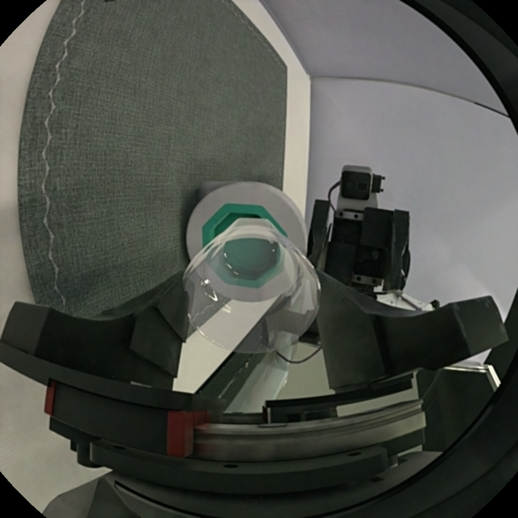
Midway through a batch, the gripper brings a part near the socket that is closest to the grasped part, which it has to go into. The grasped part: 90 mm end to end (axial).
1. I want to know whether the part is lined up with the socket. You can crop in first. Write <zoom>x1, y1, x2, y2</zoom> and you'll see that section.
<zoom>180, 190, 350, 360</zoom>
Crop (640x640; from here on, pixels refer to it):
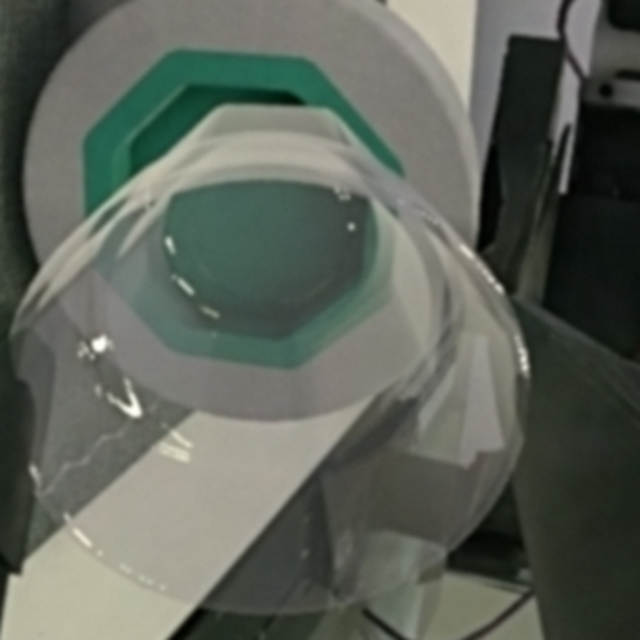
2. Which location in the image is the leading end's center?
[270, 228]
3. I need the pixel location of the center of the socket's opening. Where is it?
[234, 216]
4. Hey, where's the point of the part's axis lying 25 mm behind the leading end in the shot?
[269, 267]
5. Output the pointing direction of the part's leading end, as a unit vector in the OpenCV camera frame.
[-0.02, -0.37, 0.93]
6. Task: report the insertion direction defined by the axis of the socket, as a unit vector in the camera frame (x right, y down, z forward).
[0.20, -0.36, 0.91]
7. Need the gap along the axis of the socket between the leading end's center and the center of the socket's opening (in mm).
6.8
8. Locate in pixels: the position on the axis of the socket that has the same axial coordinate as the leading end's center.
[227, 225]
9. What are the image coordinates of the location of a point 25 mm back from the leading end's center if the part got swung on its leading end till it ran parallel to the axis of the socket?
[244, 265]
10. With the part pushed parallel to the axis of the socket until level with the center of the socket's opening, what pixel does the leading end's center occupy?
[276, 219]
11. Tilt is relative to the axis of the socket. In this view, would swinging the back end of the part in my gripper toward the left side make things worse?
No
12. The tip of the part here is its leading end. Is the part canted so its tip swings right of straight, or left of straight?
Left
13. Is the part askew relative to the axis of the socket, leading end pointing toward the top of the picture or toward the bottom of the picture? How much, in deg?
0 degrees
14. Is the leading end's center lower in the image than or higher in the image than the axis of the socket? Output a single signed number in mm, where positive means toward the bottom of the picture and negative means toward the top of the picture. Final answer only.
0.1
